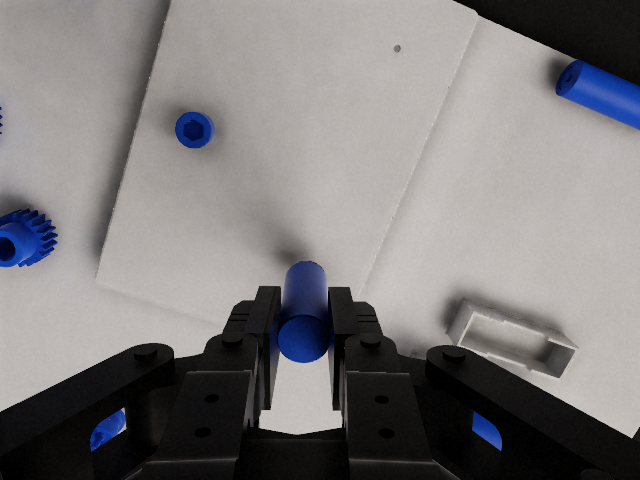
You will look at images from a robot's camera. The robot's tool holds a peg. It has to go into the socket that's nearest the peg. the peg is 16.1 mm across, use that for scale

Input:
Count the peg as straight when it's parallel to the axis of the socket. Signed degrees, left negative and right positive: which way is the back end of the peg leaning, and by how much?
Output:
-2°

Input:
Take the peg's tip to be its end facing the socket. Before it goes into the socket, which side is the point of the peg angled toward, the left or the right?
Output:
It's angled toward the right.

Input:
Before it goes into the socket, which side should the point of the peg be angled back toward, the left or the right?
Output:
It should be angled back toward the left.

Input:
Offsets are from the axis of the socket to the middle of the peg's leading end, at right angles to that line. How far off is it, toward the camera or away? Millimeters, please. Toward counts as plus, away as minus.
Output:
+4.0 mm
